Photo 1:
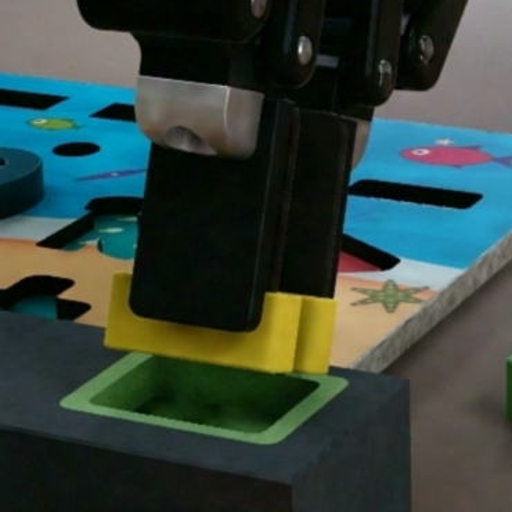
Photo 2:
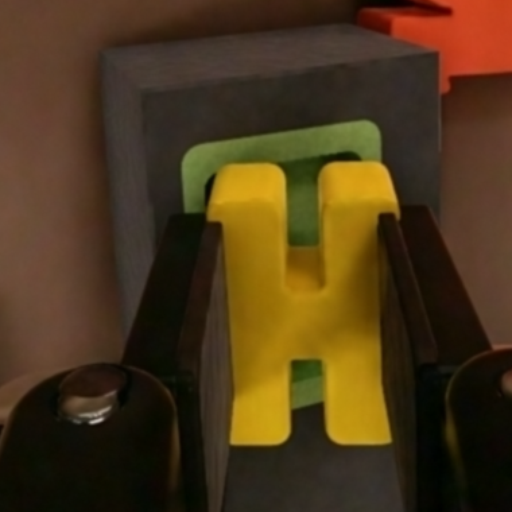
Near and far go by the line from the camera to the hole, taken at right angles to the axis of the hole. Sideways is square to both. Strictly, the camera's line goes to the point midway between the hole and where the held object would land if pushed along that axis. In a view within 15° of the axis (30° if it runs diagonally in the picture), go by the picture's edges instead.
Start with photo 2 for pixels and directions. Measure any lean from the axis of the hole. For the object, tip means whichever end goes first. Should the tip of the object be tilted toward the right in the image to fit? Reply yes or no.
no
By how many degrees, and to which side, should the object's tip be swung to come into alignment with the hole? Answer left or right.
18 degrees, left
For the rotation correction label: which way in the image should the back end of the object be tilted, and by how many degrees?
Right, 18°
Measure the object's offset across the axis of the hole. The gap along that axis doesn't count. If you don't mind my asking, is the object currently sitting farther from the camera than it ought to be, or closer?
closer
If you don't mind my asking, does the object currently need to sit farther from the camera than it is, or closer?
farther
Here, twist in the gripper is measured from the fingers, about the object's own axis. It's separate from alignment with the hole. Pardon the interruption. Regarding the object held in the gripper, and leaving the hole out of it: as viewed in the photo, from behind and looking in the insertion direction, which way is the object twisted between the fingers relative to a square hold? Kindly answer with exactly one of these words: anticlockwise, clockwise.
clockwise
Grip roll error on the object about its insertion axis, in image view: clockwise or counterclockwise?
clockwise
